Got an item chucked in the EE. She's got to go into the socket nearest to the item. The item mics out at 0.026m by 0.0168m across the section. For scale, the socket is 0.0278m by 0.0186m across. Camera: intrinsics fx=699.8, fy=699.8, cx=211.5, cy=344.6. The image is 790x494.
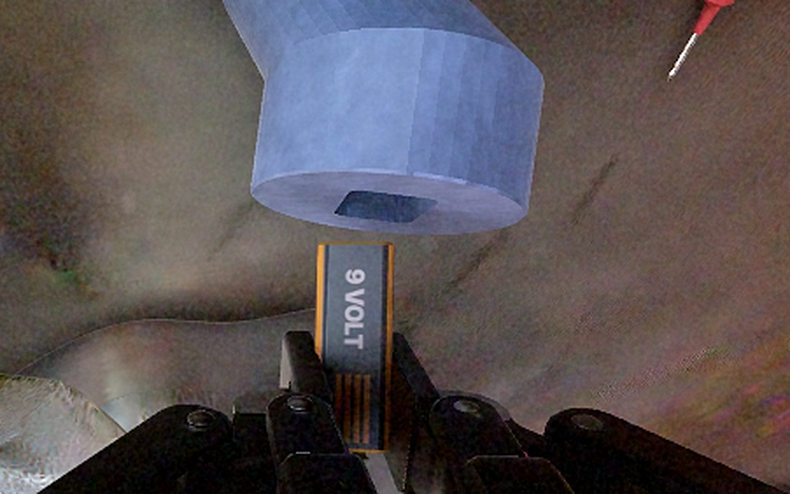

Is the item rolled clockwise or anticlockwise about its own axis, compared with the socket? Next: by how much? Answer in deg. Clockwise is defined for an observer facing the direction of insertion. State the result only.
7° anticlockwise
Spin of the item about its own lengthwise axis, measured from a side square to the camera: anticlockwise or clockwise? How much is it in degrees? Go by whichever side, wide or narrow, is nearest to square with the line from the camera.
3° clockwise
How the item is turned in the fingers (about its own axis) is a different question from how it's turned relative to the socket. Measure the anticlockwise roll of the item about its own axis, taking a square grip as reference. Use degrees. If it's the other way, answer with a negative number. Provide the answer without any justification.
8
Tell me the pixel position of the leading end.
[353, 250]
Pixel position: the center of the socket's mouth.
[382, 208]
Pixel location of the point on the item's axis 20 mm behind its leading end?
[351, 336]
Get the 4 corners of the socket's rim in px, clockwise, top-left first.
[351, 189], [442, 200], [408, 224], [332, 214]
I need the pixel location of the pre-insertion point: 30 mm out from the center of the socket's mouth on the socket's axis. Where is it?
[365, 340]
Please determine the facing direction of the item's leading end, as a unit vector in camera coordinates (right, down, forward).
[0.03, -1.00, 0.01]
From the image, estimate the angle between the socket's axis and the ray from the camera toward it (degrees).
78
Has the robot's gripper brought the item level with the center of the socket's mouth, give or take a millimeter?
No
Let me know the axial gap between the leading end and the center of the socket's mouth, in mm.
9.4
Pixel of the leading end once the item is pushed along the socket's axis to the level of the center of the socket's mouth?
[358, 209]
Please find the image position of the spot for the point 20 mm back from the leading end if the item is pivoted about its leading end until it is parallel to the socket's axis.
[341, 335]
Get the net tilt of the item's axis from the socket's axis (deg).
6
